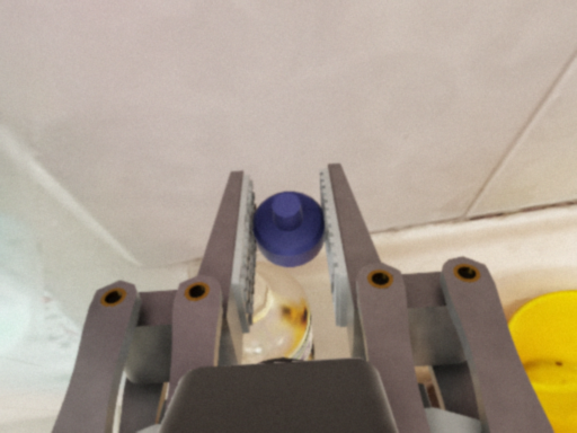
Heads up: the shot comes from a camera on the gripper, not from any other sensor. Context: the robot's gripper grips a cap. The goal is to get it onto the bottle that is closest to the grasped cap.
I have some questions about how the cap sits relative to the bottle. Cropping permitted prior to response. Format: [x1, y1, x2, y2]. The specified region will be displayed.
[140, 160, 410, 430]
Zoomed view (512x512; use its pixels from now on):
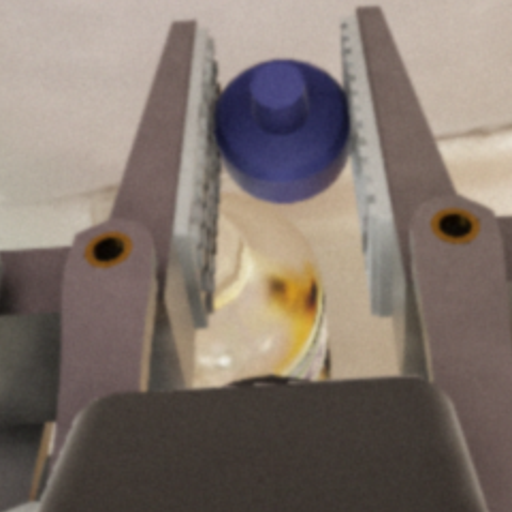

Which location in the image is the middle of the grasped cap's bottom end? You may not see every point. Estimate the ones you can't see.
[285, 142]

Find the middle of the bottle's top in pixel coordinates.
[195, 249]

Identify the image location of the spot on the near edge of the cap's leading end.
[307, 199]

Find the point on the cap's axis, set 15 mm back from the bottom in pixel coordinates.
[280, 104]

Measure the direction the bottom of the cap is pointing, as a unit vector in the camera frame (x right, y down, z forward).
[0.06, 0.47, 0.88]

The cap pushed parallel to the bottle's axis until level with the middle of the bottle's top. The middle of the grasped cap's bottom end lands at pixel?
[293, 193]

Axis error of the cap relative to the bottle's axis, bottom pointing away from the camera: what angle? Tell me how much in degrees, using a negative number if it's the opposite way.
-1.6

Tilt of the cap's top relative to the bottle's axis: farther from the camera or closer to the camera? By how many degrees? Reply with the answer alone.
1.6° farther

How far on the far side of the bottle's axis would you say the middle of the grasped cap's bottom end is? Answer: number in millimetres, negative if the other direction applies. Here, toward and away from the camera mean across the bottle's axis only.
5

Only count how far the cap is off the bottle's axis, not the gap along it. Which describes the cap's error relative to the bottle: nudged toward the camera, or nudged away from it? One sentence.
It's nudged away from the camera.
